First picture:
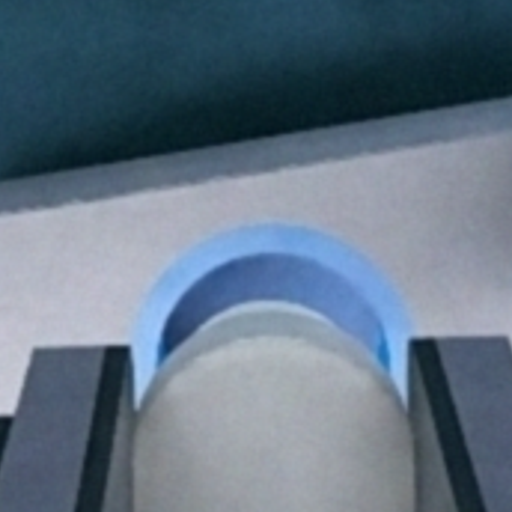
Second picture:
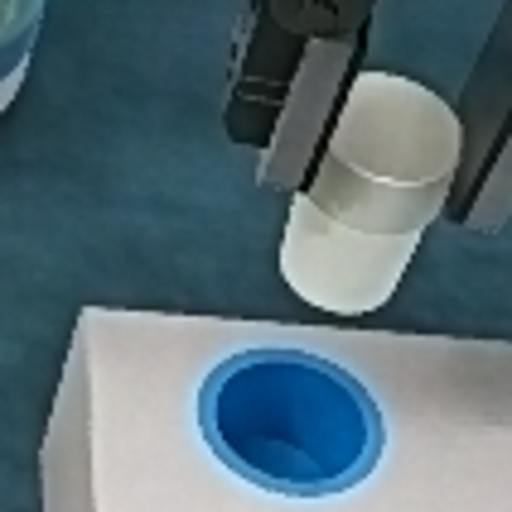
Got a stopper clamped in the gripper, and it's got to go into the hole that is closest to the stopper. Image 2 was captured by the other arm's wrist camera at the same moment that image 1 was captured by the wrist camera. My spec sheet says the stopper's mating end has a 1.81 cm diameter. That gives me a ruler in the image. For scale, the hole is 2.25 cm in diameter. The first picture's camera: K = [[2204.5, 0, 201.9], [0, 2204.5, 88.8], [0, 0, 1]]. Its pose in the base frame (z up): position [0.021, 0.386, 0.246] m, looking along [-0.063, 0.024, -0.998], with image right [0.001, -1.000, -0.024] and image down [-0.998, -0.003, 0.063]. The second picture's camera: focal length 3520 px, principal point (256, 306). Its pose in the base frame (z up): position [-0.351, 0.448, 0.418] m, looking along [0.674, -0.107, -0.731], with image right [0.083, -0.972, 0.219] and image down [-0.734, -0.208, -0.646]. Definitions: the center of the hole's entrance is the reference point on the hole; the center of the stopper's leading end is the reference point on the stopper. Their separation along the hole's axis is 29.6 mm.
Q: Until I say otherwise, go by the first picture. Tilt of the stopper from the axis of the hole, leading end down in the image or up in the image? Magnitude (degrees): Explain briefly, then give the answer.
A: Leading end at (268, 397)
30 mm back along its center line: (273, 483)
If it were straight, that would be at (271, 485)
The difference has a component of 2.3 px up in the image
At about 14.28 px/mm, that's 2.3 / 14.28 = 0.2 mm
Its tail end leans asin(0.2 / 30) = 0° that way
Answer: 0°

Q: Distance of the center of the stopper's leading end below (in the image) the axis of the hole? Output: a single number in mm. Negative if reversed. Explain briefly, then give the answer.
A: Leading end at (268, 397), hole at (272, 369)
Gap along the axis ≈ 29.6 mm
Pushed straight in, it lands at (267, 335)
Its miss has a component of 33.6 px up in the image
Scale that way ≈ 10.3 px/mm
Offset = 33.6 / 10.3 = 3.3 mm
Answer: -3.3

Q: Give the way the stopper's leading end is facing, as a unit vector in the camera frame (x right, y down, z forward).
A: [0.02, -0.06, 1.00]

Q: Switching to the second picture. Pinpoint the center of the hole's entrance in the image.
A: (291, 420)

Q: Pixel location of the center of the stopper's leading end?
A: (336, 271)

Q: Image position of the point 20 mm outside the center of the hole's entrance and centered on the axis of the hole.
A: (323, 333)

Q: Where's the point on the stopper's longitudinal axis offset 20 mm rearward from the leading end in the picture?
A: (372, 175)

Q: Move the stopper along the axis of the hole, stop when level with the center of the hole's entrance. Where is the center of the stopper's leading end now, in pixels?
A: (288, 403)
